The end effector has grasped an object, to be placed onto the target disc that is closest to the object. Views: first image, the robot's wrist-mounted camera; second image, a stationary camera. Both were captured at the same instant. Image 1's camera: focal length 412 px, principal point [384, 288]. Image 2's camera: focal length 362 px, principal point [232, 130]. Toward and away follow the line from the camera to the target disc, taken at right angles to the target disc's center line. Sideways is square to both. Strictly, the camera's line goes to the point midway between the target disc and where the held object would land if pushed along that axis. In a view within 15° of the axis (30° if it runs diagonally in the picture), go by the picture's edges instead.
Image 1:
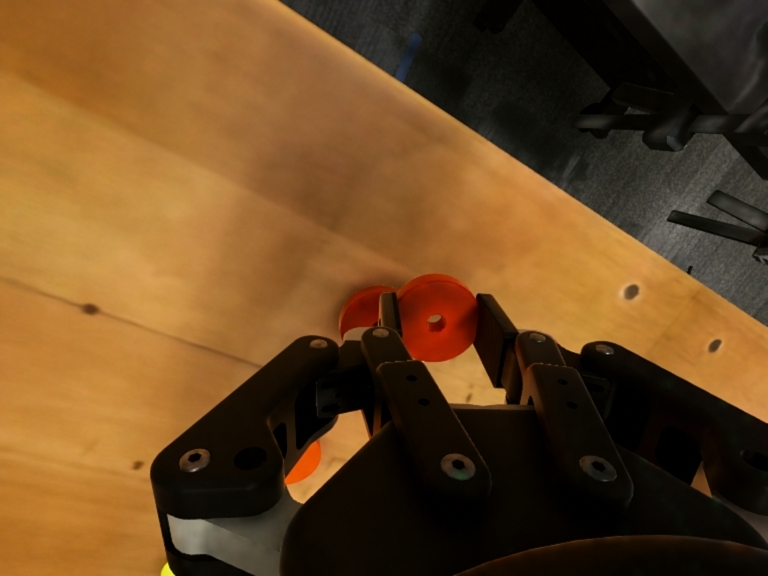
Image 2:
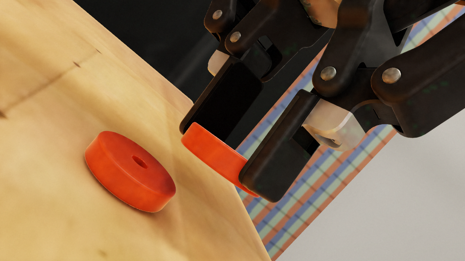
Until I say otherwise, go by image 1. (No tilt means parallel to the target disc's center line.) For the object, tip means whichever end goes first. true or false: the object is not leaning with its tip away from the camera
false
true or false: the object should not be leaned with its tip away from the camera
true
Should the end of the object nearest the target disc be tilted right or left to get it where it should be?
left
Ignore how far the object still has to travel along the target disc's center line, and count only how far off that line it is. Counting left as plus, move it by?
24.0 mm
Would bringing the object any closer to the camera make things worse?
Yes
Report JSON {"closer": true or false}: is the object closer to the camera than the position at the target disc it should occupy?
{"closer": true}
